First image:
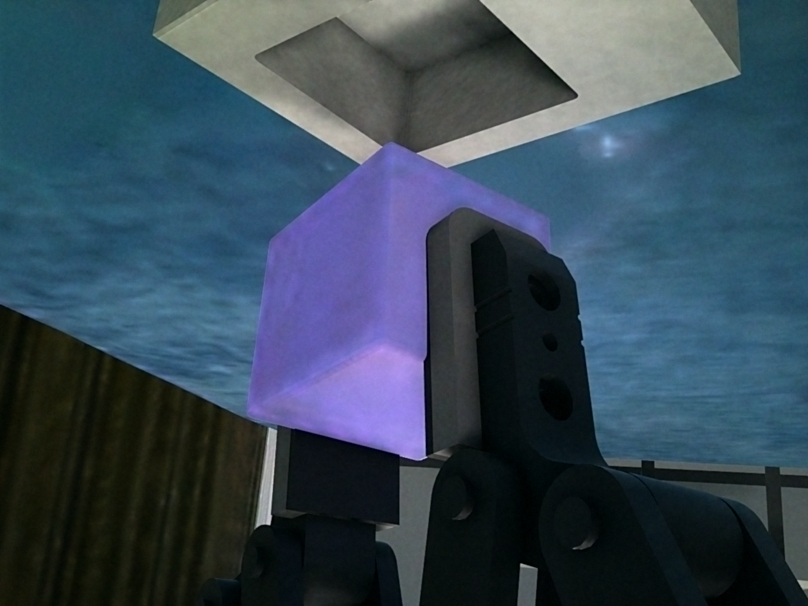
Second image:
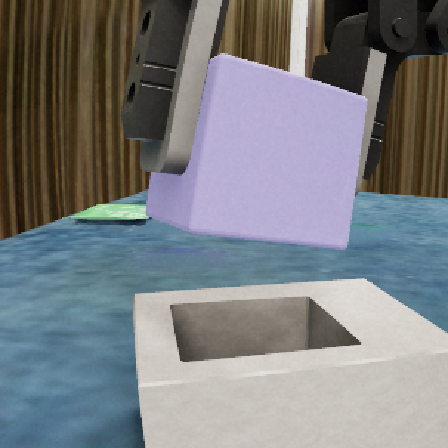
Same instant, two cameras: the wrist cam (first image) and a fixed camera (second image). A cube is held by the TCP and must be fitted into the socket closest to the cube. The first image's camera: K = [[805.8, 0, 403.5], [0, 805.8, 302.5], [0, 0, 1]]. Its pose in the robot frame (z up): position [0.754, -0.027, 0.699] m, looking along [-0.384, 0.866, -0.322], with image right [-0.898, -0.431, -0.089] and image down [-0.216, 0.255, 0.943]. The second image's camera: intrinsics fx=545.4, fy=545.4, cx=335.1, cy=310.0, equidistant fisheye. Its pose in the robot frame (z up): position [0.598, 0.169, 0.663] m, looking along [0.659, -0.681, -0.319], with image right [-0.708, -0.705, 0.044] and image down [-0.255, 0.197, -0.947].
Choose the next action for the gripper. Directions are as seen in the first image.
Swing the cube's tail end 4° left and 10° away from the camera, pivoting on its leading end. Turn it 14° clockwise, as seen from its tail end. Move the cube 9.1 mm towards the camera. Then guide it straight in.
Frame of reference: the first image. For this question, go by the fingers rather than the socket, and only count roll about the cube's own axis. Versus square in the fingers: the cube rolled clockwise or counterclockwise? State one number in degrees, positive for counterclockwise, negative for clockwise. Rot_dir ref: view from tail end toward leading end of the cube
1
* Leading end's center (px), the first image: [404, 228]
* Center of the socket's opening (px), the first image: [415, 78]
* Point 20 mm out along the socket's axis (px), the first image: [406, 176]
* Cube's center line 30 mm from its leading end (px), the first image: [402, 381]
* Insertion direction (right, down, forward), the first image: [0.09, -0.94, 0.32]
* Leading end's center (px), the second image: [238, 231]
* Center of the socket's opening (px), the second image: [255, 322]
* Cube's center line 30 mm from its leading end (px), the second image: [260, 106]
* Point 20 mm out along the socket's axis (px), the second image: [255, 247]
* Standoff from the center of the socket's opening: 25.7 mm
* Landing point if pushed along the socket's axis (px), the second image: [239, 334]
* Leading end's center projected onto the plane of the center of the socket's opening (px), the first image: [416, 106]
